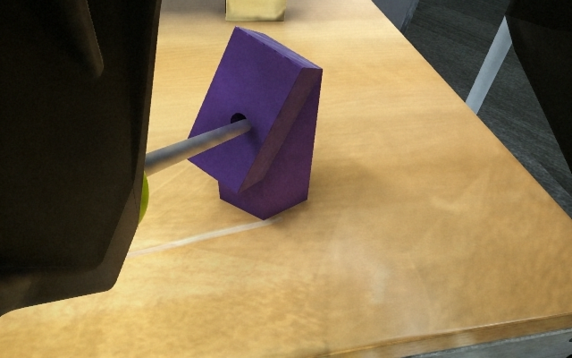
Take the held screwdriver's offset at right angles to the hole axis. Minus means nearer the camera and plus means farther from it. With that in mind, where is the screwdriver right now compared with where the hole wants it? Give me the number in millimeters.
-3.8 mm
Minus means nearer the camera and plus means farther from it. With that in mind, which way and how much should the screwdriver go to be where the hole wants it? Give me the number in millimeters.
+3.8 mm
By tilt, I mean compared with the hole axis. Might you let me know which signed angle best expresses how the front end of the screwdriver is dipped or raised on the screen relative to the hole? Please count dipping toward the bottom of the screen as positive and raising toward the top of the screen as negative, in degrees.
-3°
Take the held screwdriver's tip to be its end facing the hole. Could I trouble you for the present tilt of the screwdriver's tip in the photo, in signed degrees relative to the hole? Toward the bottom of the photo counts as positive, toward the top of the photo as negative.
-3°
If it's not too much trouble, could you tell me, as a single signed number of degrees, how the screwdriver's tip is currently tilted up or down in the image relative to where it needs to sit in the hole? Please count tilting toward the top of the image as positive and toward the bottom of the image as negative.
+3°
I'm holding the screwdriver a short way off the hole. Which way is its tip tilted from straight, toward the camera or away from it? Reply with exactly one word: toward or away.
away
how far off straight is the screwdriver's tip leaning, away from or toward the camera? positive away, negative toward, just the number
+7°
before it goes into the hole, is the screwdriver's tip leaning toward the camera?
no
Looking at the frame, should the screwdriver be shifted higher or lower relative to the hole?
Higher
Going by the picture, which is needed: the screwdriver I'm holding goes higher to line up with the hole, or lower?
higher
